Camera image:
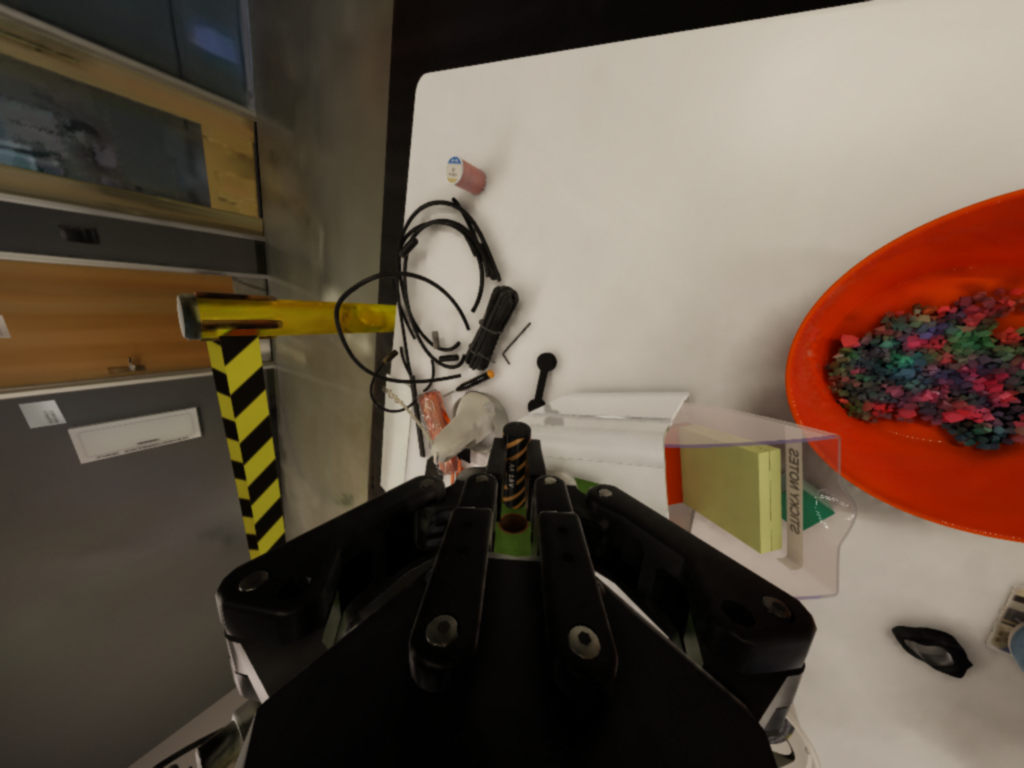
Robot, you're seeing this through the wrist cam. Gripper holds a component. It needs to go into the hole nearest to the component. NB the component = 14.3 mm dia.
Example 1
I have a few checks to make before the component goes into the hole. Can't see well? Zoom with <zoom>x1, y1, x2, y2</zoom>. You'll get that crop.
<zoom>440, 400, 610, 570</zoom>
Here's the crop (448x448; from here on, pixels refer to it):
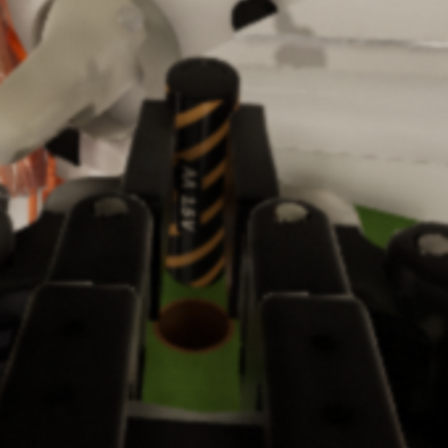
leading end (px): [196, 266]
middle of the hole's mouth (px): [193, 324]
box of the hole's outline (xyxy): [157, 301, 229, 350]
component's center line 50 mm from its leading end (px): [203, 75]
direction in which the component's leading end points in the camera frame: [-0.02, 0.90, 0.44]
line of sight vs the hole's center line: 52°
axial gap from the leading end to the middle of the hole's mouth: 11.3 mm
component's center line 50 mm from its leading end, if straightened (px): [202, 49]
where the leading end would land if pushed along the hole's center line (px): [194, 311]

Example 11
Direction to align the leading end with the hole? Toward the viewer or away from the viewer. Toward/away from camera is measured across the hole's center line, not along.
toward

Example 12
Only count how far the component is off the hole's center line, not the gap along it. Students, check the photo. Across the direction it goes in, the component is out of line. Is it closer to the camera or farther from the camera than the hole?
Farther

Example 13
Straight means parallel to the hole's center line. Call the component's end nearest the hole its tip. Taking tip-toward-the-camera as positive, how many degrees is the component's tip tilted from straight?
-13 degrees

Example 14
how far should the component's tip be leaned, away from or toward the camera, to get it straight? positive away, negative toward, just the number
-13°
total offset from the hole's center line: 4.1 mm
